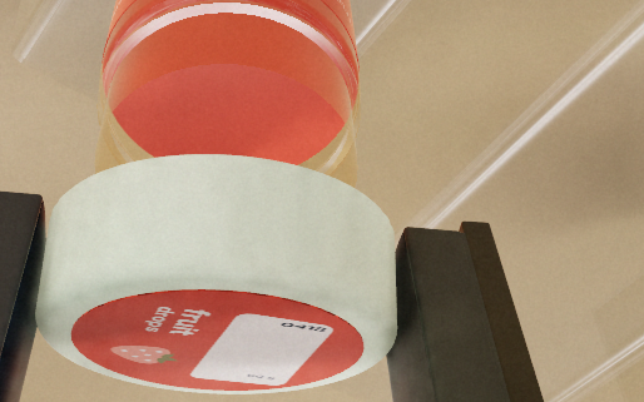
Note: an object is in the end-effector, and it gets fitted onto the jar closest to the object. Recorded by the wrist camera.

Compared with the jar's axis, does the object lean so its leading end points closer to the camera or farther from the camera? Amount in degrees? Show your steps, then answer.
Leading end at [223, 239]
10 mm back along its center line: [219, 297]
If it were straight, that would be at [220, 285]
The difference has a component of 15.3 px farther from the camera
At about 4.41 px/mm, that's 15.3 / 4.41 = 3.5 mm
Its back end leans asin(3.5 / 10) = 20° that way, so its leading end points closer to the camera
=> closer, 20°
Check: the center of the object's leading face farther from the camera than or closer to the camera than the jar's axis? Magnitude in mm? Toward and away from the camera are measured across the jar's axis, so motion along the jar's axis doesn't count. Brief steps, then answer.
Leading end at [223, 239], jar at [226, 173]
Gap along the axis ≈ 19.4 mm
Pushed straight on, it lands at [228, 163]
Its miss has a component of 10.2 px closer to the camera
Scale that way ≈ 4.27 px/mm
Offset = 10.2 / 4.27 = 2.4 mm
=> closer, 2.4 mm
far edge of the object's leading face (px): [219, 303]
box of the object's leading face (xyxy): [50, 152, 394, 303]
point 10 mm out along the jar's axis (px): [224, 211]
